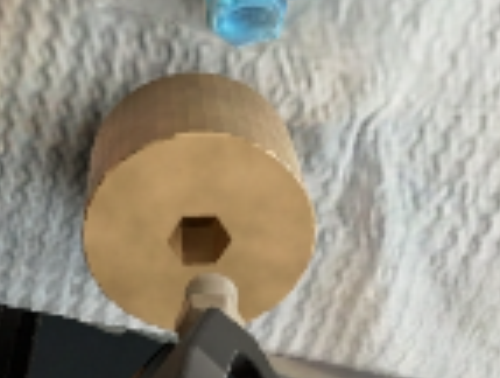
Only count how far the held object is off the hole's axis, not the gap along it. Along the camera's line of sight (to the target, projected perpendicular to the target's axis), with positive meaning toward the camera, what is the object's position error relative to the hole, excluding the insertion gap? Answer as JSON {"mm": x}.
{"mm": -5.8}

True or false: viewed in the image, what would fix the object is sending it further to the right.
False
